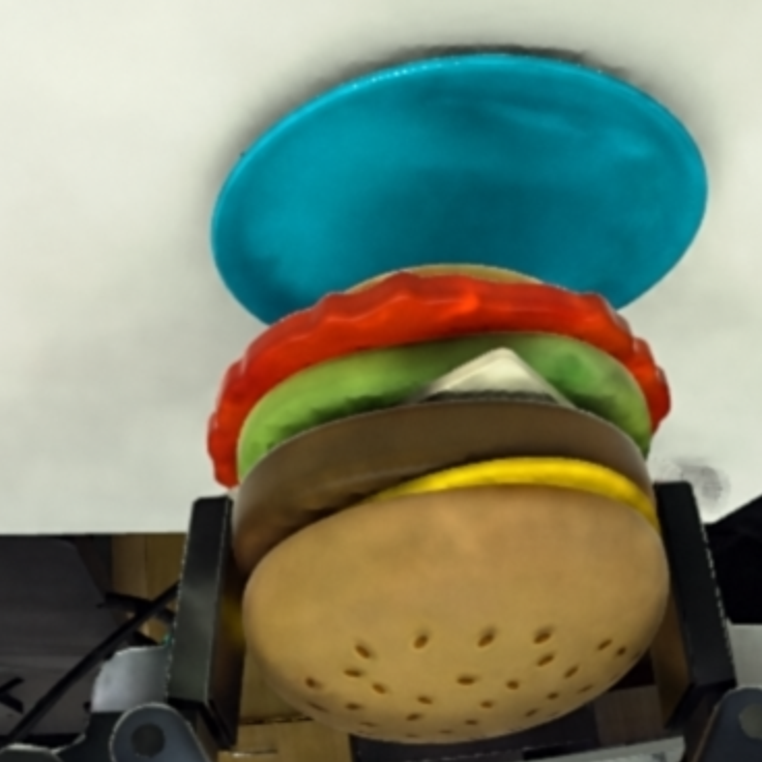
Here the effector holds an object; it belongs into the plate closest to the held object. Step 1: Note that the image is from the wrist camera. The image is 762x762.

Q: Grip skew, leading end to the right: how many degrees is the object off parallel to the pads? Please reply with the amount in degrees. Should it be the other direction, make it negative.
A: -5
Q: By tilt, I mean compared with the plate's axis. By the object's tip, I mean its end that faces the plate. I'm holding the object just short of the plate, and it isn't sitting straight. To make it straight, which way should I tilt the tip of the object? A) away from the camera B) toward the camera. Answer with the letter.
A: B
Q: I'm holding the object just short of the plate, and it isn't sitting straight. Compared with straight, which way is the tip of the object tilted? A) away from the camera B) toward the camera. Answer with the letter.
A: A
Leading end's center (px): (432,376)
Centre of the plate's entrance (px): (461,241)
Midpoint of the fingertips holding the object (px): (442,483)
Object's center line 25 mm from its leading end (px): (450,492)
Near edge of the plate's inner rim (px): (440,69)
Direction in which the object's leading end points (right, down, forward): [-0.12, -0.87, 0.48]
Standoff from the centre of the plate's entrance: 29.7 mm
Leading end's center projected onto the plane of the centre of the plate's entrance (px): (414,248)
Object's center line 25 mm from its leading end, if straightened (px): (450,502)
